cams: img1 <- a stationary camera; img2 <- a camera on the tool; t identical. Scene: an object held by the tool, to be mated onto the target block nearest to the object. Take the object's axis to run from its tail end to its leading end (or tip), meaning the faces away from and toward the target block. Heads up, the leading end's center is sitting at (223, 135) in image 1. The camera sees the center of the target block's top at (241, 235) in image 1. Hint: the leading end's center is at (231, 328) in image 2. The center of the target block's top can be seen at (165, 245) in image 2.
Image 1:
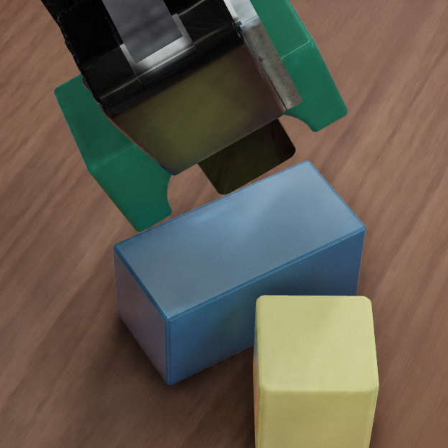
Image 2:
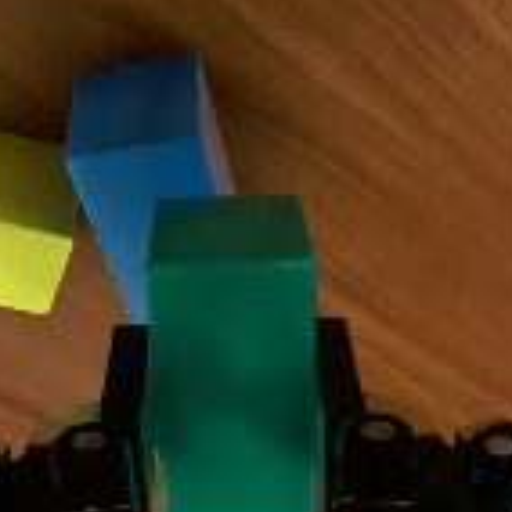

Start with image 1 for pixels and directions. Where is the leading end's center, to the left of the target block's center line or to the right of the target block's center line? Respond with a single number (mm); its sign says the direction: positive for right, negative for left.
-5.3
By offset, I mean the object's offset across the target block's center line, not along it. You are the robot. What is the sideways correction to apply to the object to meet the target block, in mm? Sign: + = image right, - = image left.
+5.3 mm
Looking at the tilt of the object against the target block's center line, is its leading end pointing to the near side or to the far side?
Far side
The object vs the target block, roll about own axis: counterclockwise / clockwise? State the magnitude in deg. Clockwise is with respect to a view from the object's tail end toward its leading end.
10° clockwise
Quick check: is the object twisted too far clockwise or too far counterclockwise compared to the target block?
clockwise
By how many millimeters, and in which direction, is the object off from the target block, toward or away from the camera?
12.8 mm away from the camera
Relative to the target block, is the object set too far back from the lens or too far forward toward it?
Too far back from the lens, 12.8 mm.
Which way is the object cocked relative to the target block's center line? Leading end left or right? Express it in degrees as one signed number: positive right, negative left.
21
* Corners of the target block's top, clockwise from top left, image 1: (109, 243), (308, 156), (369, 228), (166, 323)
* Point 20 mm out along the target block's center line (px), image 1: (243, 183)
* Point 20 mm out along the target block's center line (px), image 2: (163, 316)
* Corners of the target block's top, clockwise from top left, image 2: (60, 158), (200, 134), (253, 318), (136, 335)
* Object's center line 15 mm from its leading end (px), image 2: (232, 366)
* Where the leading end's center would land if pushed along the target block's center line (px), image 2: (227, 244)
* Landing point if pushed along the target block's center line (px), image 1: (222, 197)
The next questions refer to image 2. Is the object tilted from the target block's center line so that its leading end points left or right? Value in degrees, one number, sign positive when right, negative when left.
1
